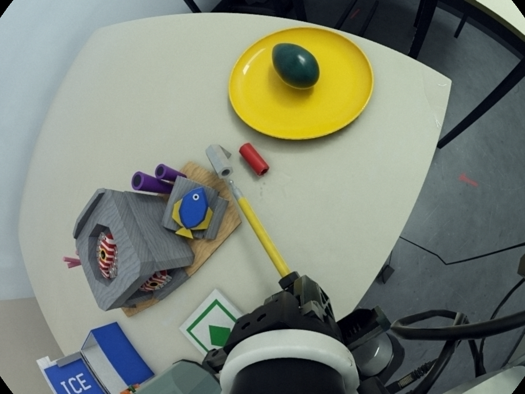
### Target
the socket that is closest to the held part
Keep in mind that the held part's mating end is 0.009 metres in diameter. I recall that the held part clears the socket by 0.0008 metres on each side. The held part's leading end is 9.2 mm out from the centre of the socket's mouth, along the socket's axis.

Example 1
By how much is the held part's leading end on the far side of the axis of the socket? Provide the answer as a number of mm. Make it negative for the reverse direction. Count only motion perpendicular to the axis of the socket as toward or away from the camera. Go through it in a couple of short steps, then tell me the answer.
Leading end at (229, 179), socket at (225, 172)
Gap along the axis ≈ 9.2 mm
Pushed straight in, it lands at (226, 173)
Its miss has a component of 1.2 px further from the camera
Scale that way ≈ 0.55 px/mm
Offset = 1.2 / 0.55 = 2.2 mm
Final answer: 2.2
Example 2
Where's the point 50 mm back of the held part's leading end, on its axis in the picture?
(250, 215)
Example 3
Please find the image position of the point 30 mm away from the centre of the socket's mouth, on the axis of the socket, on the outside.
(237, 192)
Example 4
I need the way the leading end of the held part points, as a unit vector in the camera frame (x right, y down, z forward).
[-0.49, -0.74, 0.46]
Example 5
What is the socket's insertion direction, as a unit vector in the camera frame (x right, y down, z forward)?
[-0.49, -0.74, 0.47]
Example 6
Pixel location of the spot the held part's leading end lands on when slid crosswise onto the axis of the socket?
(229, 178)
